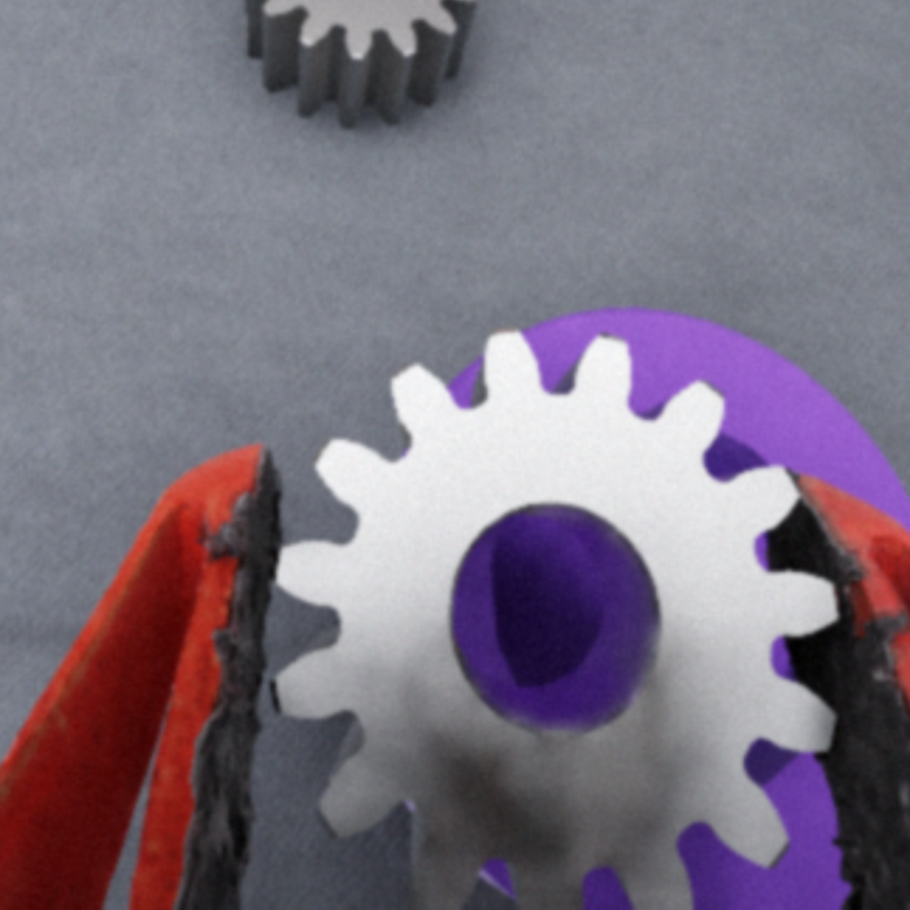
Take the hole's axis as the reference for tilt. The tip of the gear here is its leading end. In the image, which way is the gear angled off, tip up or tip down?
Tip up
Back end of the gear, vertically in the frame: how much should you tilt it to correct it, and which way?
5°, up
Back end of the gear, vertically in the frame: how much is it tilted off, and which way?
5°, down
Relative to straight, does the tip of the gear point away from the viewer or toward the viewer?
away
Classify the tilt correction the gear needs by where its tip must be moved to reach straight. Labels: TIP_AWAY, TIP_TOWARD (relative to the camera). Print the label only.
TIP_TOWARD
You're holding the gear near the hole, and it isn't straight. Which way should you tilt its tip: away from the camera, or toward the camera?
toward
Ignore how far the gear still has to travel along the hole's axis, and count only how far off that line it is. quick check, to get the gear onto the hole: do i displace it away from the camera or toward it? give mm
away from the camera, 22.9 mm
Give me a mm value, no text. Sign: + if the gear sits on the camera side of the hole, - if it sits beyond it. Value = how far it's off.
22.9
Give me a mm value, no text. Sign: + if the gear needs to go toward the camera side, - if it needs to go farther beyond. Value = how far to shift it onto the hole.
-22.9
